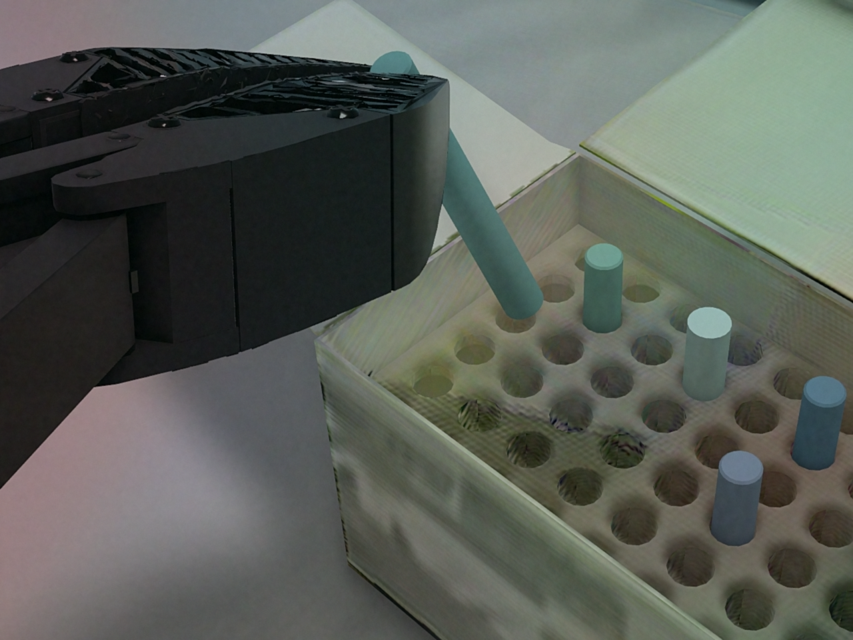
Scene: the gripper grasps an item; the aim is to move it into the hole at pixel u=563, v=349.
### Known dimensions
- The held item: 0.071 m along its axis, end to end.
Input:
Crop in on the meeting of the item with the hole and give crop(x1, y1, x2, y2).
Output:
crop(410, 140, 670, 400)
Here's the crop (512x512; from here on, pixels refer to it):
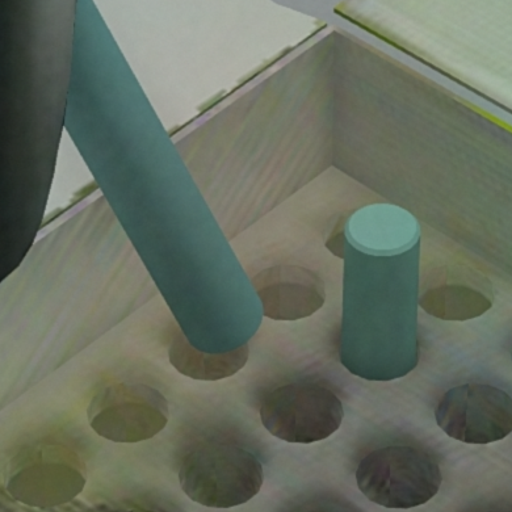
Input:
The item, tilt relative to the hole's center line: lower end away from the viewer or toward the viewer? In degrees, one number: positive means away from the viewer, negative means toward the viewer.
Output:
8
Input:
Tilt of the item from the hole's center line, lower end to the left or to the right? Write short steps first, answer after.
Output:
Lower end at (223, 319)
30 mm back along its center line: (122, 141)
If it were straight, that would be at (219, 98)
The difference has a component of 97.0 px to the left
At about 10.43 px/mm, that's 97.0 / 10.43 = 9.3 mm
Its upper end leans asin(9.3 / 30) = 18° that way, so its lower end points to the right
Answer: Right
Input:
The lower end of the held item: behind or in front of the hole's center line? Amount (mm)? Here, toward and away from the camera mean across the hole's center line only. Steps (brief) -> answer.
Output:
Lower end at (223, 319), hole at (301, 413)
Gap along the axis ≈ 15.2 mm
Pushed straight in, it lands at (225, 420)
Its miss has a component of 7.4 px toward the viewer
Scale that way ≈ 6.86 px/mm
Offset = 7.4 / 6.86 = 1.1 mm
Answer: 1.1 mm in front
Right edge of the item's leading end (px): (263, 311)
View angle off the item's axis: 41°
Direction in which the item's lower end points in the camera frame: [0.37, 0.56, 0.74]
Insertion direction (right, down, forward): [0.06, 0.70, 0.71]
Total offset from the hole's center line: 8.2 mm
